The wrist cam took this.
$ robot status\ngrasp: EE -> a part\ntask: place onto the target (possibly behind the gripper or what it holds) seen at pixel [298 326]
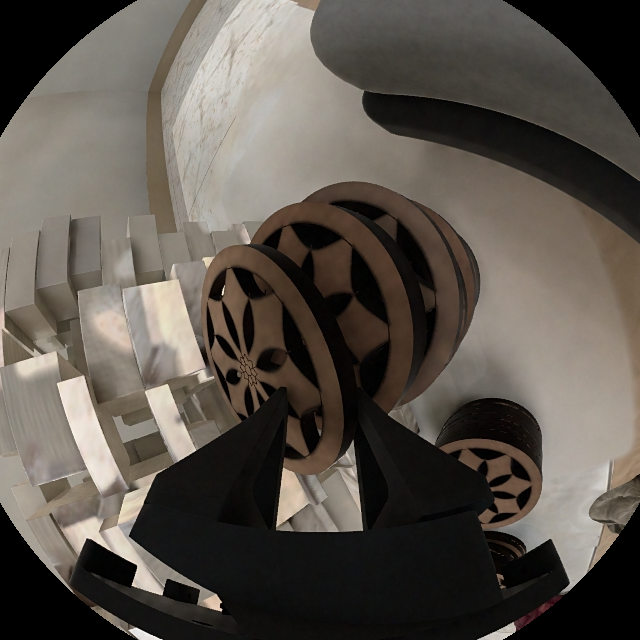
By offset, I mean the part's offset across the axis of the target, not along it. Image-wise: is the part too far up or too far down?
Too far down

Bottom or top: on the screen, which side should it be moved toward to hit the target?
top

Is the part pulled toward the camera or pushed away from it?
pushed

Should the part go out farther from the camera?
No
